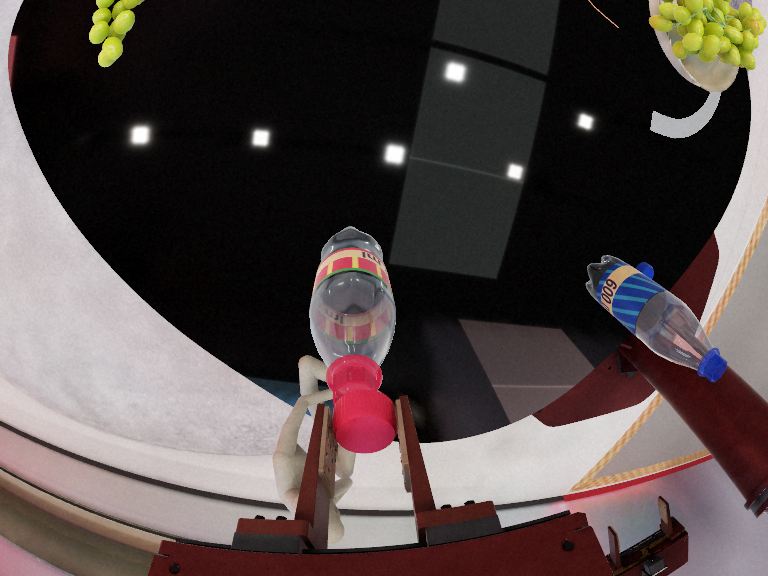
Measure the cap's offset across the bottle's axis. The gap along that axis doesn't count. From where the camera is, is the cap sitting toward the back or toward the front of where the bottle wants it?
front
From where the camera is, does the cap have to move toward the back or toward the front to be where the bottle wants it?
back
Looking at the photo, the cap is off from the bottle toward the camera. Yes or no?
Yes
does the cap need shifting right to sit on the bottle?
no
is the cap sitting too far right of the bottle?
yes
